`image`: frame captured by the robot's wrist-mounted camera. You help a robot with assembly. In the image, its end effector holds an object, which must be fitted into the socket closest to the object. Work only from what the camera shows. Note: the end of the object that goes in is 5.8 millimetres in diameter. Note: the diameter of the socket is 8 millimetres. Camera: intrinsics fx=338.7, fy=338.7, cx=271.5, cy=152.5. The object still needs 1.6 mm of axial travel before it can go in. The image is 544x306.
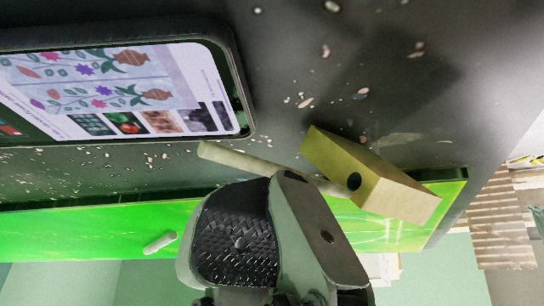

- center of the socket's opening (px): (354, 181)
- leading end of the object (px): (350, 194)
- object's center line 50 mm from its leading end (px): (255, 165)
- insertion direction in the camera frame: [0.81, 0.27, 0.52]
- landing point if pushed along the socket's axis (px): (353, 195)
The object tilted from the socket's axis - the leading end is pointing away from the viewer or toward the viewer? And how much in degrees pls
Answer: 0°
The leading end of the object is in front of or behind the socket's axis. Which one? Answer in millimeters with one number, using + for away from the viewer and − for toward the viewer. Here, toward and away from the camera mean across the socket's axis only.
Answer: -1.9
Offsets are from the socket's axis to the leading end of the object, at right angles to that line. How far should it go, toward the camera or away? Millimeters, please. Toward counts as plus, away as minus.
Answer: -1.9 mm
